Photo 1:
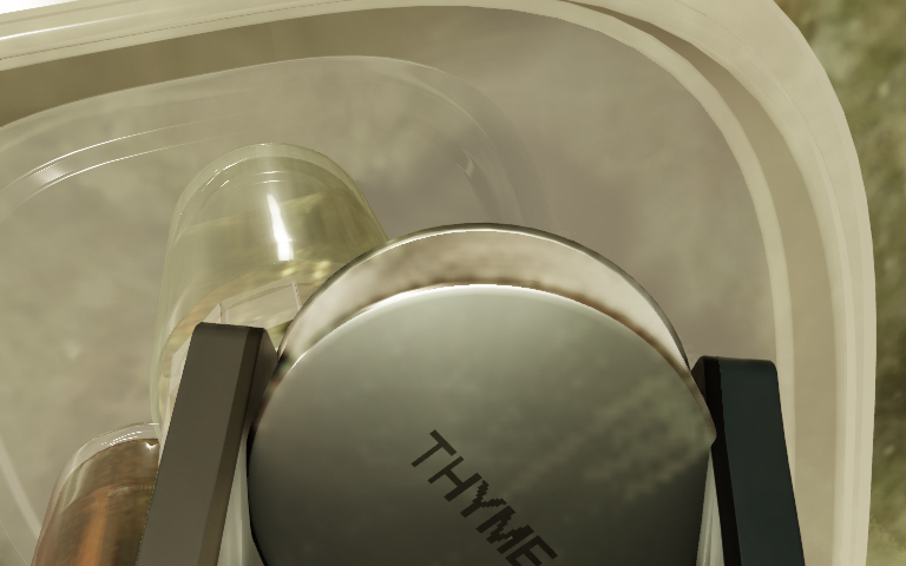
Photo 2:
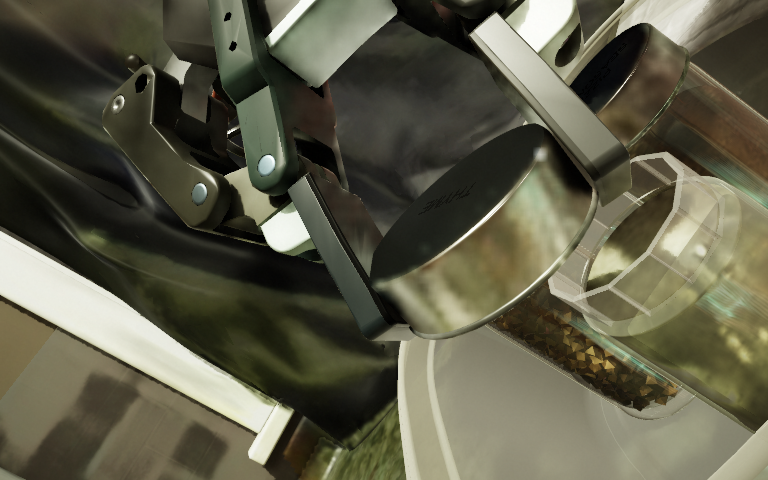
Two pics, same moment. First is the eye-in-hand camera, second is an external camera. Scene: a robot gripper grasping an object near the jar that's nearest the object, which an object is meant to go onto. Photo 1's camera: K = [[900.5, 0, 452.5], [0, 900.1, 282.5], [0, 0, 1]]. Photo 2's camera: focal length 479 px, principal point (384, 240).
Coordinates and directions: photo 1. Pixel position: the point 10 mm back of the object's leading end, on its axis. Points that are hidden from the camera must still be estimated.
(480, 478)
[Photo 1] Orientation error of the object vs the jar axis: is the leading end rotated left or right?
right
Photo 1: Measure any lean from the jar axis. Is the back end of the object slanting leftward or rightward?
It slants leftward.
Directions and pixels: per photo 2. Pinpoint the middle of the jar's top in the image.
(605, 226)
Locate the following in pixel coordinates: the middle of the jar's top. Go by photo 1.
(314, 442)
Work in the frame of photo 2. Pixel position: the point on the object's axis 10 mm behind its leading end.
(461, 216)
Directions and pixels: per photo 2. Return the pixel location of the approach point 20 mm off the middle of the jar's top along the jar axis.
(532, 176)
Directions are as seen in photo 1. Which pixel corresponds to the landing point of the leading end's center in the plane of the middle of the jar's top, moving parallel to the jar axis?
(435, 342)
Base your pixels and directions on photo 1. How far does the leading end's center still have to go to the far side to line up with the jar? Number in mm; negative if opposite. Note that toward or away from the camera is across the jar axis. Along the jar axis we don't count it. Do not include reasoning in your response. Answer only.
7.7
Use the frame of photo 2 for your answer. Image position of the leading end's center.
(494, 252)
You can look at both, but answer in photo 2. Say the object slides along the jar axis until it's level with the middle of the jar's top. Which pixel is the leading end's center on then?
(576, 305)
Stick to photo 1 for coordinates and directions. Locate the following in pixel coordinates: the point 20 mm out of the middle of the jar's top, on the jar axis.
(333, 539)
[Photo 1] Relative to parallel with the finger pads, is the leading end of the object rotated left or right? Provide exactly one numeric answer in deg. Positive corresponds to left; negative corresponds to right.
2.2
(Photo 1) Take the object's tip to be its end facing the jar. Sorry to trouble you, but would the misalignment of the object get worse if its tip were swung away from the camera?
Yes
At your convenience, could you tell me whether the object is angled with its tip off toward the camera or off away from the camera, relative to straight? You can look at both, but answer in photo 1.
Away
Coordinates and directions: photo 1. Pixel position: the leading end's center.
(479, 425)
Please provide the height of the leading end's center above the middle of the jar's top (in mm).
20.7
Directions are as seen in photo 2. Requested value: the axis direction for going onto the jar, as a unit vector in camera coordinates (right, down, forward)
[0.84, 0.52, 0.14]
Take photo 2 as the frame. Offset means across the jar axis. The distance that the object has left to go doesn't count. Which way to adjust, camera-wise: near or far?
Far.
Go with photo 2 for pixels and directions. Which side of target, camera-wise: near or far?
Near.
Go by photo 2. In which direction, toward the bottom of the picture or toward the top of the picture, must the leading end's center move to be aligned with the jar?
up
